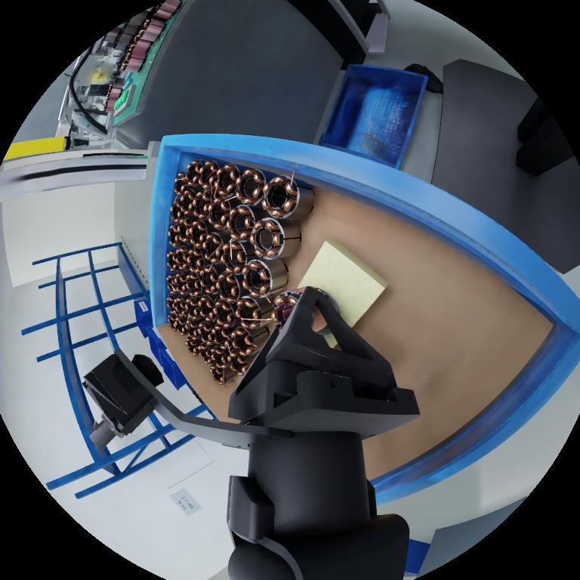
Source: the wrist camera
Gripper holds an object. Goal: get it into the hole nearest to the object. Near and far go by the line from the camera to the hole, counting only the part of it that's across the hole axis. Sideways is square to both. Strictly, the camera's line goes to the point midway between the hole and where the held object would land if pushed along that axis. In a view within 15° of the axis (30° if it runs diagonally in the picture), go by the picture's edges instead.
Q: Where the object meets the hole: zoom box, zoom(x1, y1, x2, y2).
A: zoom(270, 260, 370, 360)
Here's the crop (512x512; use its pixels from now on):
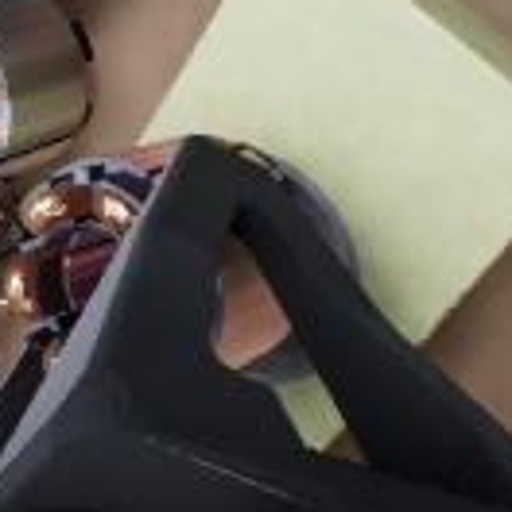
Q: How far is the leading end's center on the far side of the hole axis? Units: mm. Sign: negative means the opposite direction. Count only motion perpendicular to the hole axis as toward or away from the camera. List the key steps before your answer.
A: Leading end at x=225, y=243, hole at x=244, y=269
Gap along the axis ≈ 7.2 mm
Pushed straight in, it lands at x=246, y=230
Its miss has a component of 23.3 px to the near side
Scale that way ≈ 4.87 px/mm
Offset = 23.3 / 4.87 = 4.8 mm
Final answer: -4.8
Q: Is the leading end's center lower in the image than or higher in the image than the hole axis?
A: Higher
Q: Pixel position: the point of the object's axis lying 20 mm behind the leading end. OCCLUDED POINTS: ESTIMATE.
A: x=149, y=272
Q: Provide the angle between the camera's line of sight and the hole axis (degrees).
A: 35
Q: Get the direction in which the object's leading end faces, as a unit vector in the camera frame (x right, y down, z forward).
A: [0.64, -0.15, 0.75]
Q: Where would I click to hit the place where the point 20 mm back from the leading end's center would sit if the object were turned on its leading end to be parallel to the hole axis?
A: x=157, y=284
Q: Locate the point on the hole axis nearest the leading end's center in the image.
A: x=222, y=283
